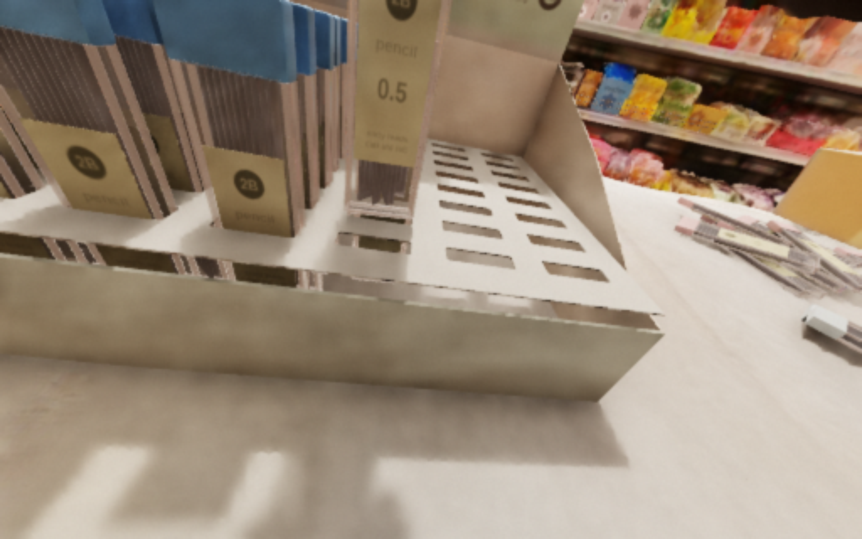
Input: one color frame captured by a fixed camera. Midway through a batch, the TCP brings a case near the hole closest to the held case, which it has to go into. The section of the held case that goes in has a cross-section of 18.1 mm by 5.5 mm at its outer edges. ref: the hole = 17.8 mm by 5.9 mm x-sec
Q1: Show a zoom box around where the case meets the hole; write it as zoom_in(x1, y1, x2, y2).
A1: zoom_in(240, 0, 560, 320)
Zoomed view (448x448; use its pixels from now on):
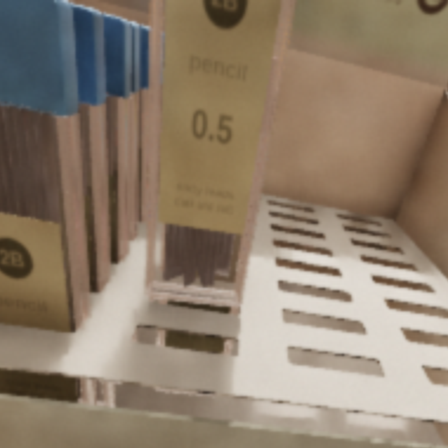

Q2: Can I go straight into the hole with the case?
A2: Not yet. Twist the case 5 deg clockwise, as seen from its tail end. Then push it straight in.
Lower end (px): [194, 296]
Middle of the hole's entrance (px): [195, 301]
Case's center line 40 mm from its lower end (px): [220, 34]
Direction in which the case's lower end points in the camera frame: [-0.20, 0.77, 0.61]
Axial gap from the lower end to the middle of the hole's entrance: 1.1 mm
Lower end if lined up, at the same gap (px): [196, 296]
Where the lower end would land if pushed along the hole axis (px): [193, 302]
